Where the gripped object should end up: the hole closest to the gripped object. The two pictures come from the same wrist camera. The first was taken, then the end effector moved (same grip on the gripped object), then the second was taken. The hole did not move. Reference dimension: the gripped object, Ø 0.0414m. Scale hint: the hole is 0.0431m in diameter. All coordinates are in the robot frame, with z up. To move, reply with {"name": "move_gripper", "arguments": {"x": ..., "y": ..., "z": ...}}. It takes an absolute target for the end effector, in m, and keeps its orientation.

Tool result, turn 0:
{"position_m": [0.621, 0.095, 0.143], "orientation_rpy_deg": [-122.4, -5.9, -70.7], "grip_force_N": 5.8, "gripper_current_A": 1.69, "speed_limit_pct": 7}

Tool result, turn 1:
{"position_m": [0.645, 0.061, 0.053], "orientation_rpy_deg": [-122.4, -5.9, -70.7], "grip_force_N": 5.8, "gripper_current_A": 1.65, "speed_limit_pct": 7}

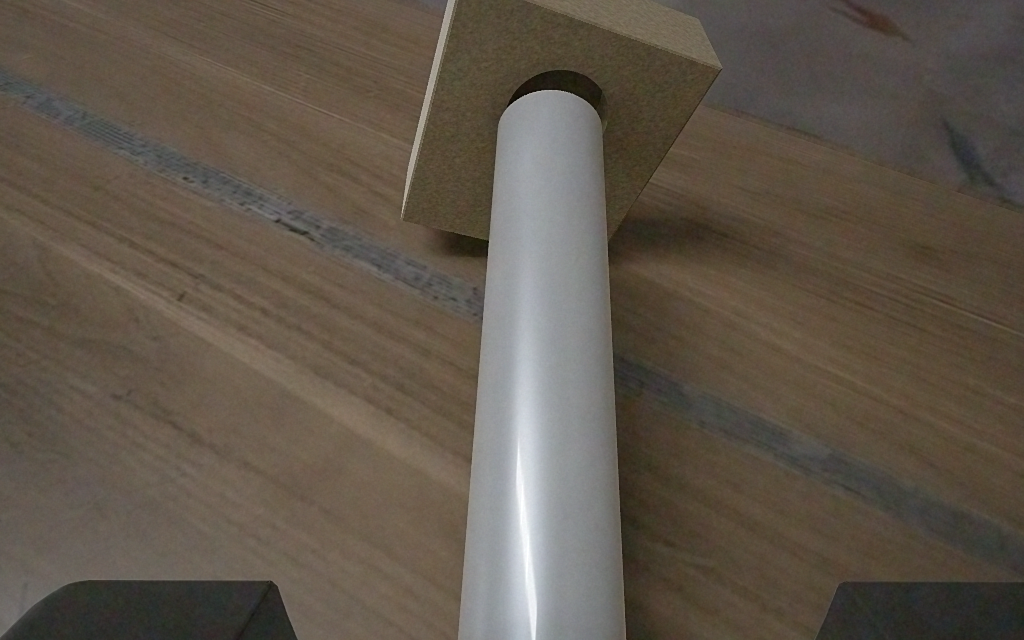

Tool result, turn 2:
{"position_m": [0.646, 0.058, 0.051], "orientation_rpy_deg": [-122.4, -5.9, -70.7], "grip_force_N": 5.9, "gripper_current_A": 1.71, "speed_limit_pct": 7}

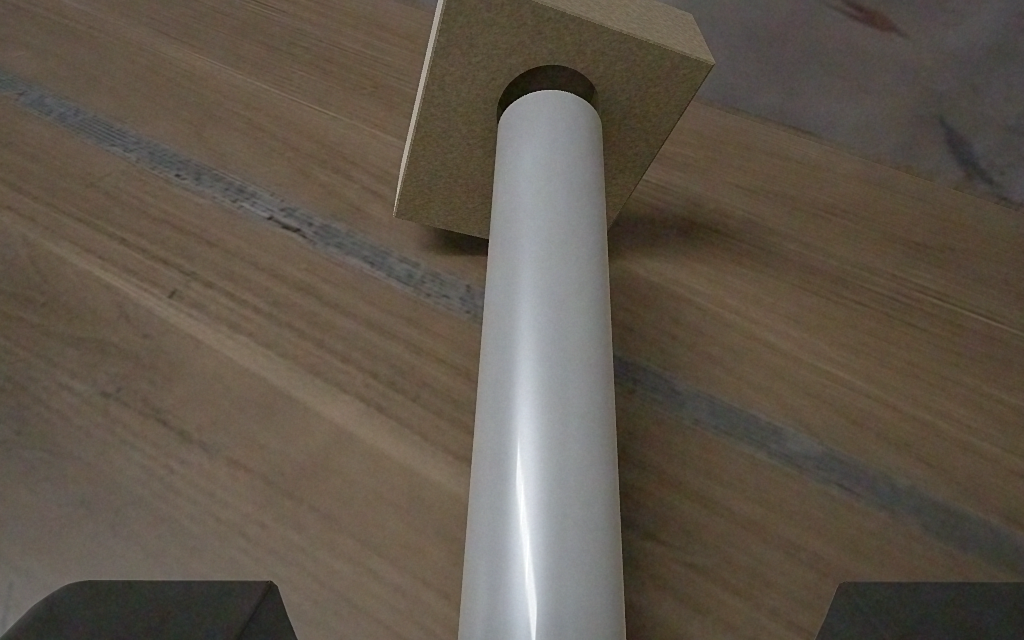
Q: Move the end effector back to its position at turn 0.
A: {"name": "move_gripper", "arguments": {"x": 0.621, "y": 0.095, "z": 0.143}}

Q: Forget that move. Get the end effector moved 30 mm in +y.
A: {"name": "move_gripper", "arguments": {"x": 0.646, "y": 0.088, "z": 0.051}}
